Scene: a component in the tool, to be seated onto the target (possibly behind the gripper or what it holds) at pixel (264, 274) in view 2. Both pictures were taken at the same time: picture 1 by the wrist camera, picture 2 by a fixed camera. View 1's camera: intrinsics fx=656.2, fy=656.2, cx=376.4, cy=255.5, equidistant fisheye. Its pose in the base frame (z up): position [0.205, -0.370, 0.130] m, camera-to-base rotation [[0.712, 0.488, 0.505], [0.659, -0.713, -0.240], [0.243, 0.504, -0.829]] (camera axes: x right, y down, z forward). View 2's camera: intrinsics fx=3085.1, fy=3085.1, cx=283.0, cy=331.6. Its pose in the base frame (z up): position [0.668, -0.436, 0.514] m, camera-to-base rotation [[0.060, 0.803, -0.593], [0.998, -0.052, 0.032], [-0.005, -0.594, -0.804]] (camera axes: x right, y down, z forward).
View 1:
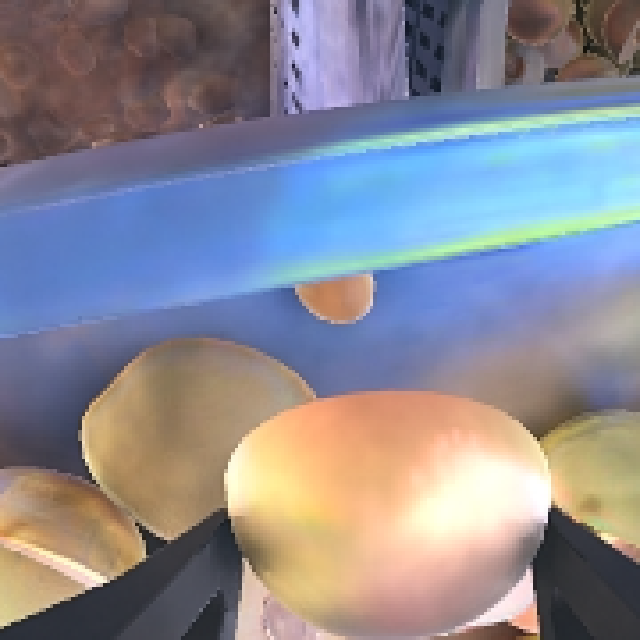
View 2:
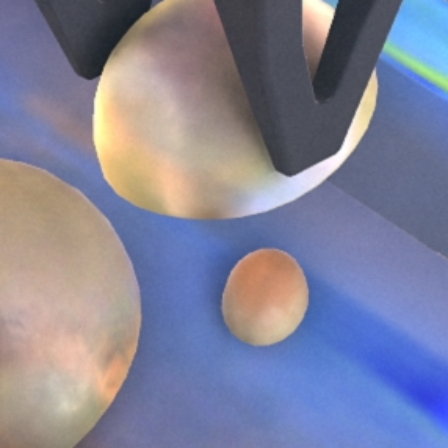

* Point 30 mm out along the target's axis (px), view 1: (370, 388)
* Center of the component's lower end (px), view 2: (237, 116)
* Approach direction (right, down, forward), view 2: [0.01, 0.59, 0.80]
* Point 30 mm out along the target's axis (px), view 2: (263, 182)
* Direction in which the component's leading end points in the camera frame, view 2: [0.24, 0.65, 0.72]
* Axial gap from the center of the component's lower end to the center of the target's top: 52.3 mm
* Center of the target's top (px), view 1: (339, 301)
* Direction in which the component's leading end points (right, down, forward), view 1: [0.00, -0.60, 0.80]
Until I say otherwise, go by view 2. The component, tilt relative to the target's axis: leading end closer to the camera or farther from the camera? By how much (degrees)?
Closer, 6°
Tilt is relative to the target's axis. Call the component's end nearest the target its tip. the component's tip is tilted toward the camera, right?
yes
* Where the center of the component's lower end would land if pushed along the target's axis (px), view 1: (331, 319)
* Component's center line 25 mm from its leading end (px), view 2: (203, 22)
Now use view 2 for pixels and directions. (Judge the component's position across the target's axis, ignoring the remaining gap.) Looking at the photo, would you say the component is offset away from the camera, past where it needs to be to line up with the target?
No
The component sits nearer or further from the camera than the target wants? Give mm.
Nearer, 1.8 mm.
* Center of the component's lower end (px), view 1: (389, 493)
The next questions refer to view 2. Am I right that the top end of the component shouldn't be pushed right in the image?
No
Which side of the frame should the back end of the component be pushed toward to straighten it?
Right
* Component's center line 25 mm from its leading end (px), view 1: (391, 627)
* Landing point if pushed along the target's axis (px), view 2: (241, 281)
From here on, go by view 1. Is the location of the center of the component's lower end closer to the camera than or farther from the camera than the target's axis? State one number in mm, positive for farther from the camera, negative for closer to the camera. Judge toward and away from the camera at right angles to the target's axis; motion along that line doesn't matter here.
4.1
